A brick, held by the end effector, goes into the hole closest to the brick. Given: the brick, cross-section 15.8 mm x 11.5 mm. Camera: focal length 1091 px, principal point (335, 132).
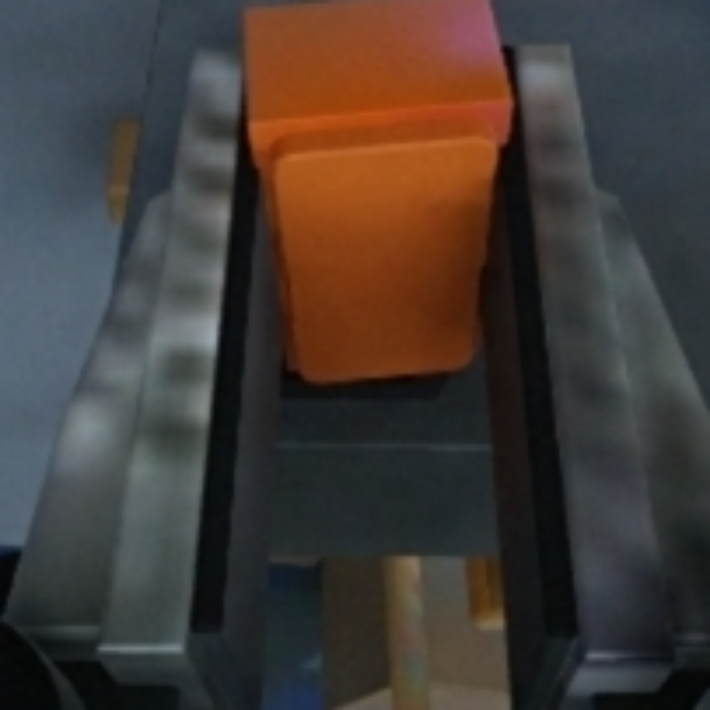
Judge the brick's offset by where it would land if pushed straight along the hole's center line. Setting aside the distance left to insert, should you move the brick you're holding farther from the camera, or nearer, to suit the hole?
Farther

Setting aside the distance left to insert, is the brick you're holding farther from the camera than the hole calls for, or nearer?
Nearer

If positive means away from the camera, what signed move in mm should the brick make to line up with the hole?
+10 mm

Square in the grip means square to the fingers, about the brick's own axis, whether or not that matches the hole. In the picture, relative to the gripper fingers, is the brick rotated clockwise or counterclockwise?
It's rotated counterclockwise.

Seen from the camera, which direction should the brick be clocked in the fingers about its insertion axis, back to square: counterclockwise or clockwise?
clockwise

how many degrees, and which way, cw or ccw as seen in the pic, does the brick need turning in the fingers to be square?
6° cw

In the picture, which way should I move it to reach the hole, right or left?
left

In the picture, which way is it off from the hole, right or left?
right

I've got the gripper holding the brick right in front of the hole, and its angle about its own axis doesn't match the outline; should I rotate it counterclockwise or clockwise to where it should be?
Rotate it 6° clockwise.
